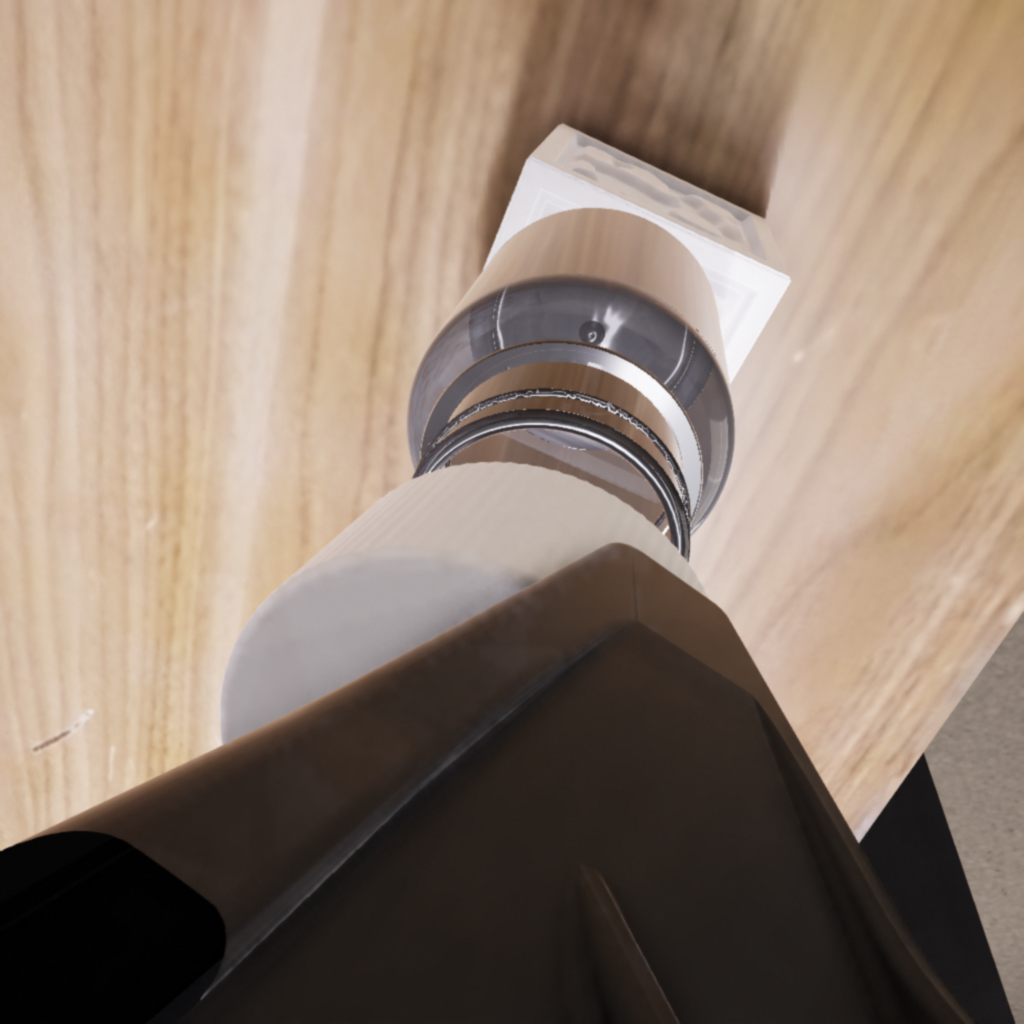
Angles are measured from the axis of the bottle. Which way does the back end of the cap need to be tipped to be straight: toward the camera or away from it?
The back end needs to be tipped away from the camera.

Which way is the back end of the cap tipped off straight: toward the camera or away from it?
The back end is tipped toward the camera.

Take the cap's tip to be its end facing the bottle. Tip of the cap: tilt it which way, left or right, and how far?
9° to the left

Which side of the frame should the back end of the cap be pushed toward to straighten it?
Right

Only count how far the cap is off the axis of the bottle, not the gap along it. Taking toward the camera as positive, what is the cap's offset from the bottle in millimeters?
2.5 mm
